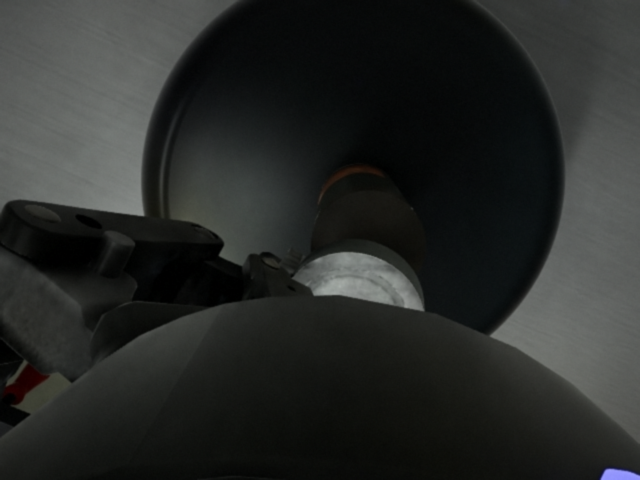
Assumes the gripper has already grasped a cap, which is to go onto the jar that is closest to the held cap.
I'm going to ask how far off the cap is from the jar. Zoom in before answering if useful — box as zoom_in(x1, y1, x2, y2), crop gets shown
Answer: zoom_in(210, 190, 490, 470)
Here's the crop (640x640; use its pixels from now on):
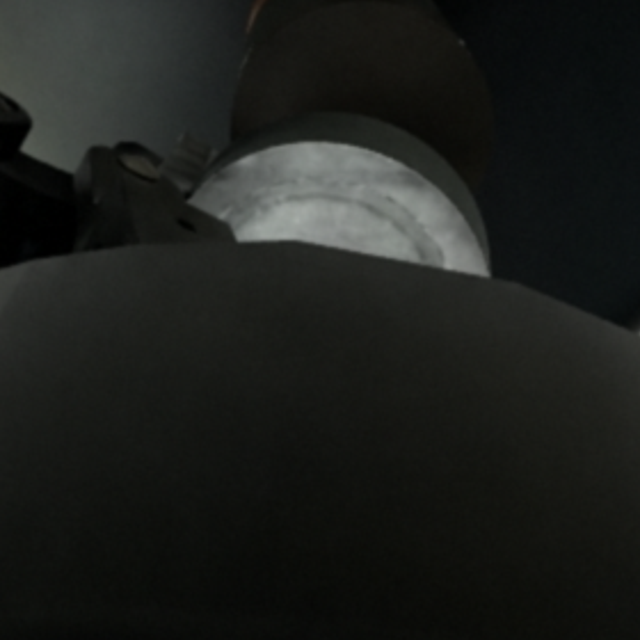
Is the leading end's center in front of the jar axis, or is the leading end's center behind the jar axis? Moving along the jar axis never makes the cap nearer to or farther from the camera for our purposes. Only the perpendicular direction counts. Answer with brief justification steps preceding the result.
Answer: Leading end at (329, 262), jar at (361, 132)
Gap along the axis ≈ 31.5 mm
Pushed straight on, it lands at (325, 186)
Its miss has a component of 50.5 px away from the viewer
Scale that way ≈ 6.25 px/mm
Offset = 50.5 / 6.25 = 8.1 mm
Final answer: Behind
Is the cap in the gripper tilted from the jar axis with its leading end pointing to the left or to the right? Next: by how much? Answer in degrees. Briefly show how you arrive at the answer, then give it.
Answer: Leading end at (329, 262)
10 mm back along its center line: (322, 295)
If it were straight, that would be at (331, 292)
The difference has a component of 9.4 px to the left
At about 8.26 px/mm, that's 9.4 / 8.26 = 1.1 mm
Its rear end leans asin(1.1 / 10) = 6° that way, so its leading end points to the right
Final answer: Right, 6°
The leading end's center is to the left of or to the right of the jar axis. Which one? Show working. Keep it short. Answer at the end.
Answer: Leading end at (329, 262), jar at (361, 132)
Gap along the axis ≈ 31.5 mm
Pushed straight on, it lands at (325, 186)
Its miss has a component of 41.8 px to the left
Scale that way ≈ 6.54 px/mm
Offset = 41.8 / 6.54 = 6.4 mm
Final answer: Left
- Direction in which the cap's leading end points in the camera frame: [0.15, -0.28, 0.95]
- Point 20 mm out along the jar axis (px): (368, 170)
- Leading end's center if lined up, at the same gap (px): (373, 197)
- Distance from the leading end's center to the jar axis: 10.3 mm
